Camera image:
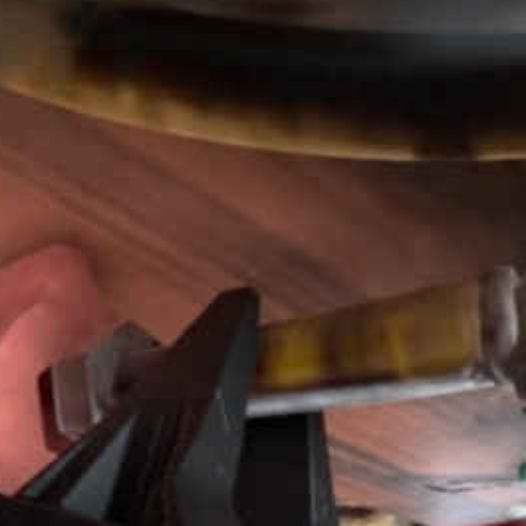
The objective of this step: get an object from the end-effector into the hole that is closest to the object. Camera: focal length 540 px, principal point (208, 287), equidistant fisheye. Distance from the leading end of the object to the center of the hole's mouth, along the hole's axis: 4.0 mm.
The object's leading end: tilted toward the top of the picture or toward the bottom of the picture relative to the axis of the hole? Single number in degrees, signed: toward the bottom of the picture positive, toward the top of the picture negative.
-1

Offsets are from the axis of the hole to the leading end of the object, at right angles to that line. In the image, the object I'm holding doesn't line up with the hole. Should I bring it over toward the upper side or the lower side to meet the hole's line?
lower

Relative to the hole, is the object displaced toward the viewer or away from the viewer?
Away from the viewer

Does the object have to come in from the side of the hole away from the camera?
Yes
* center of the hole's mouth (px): (87, 407)
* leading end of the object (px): (99, 393)
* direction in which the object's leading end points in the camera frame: [-0.76, 0.22, 0.61]
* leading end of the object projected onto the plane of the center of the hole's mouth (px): (91, 394)
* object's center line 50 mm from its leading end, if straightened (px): (225, 374)
